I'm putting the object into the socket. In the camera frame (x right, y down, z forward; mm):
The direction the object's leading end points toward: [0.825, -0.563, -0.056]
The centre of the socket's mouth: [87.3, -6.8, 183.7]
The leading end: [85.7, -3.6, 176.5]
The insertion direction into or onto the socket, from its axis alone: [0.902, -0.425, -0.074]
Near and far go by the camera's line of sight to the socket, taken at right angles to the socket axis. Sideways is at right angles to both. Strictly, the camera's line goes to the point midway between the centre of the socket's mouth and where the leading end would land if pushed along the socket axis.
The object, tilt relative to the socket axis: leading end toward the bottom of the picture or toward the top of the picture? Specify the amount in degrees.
9 deg up

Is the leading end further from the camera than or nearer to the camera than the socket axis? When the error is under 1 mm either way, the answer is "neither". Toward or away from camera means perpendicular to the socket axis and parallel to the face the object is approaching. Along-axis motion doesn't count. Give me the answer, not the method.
nearer

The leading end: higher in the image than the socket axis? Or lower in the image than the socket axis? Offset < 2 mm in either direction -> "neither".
lower
